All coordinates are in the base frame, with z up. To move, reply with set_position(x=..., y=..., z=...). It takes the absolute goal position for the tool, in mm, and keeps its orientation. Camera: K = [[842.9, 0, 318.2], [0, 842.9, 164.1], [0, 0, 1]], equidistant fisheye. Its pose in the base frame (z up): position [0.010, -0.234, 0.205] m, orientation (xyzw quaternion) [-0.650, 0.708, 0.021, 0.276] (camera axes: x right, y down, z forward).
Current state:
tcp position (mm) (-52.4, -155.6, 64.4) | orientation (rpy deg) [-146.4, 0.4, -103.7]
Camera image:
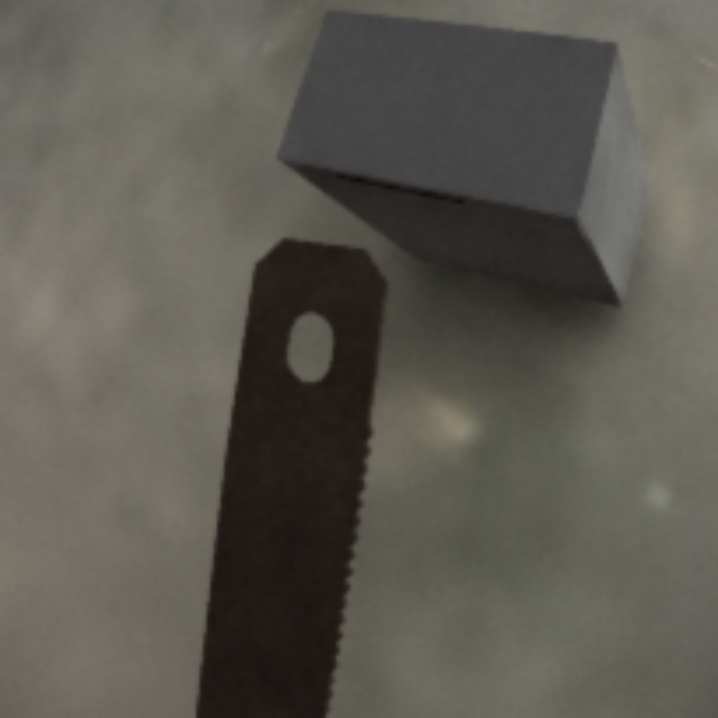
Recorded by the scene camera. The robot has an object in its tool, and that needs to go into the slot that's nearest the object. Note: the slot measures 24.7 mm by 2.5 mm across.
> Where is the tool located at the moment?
(-52.4, -155.6, 64.4)

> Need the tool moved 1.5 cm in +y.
set_position(x=-52.4, y=-140.6, z=64.4)
